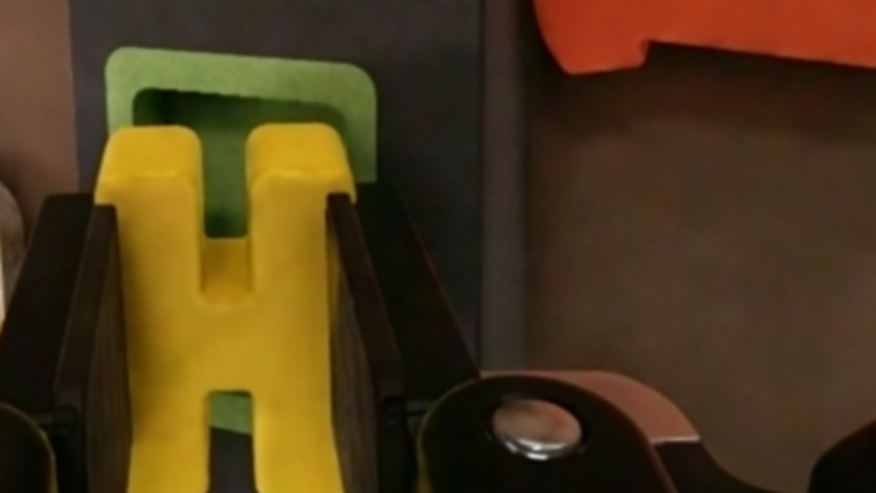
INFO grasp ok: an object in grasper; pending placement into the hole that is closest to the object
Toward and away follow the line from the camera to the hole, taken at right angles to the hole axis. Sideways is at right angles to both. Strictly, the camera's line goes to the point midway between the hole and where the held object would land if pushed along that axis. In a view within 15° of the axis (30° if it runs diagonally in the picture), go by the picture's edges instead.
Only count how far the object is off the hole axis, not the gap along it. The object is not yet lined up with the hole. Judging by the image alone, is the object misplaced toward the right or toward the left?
Toward the right

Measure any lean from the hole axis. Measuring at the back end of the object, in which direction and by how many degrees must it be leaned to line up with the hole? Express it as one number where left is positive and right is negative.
+18°
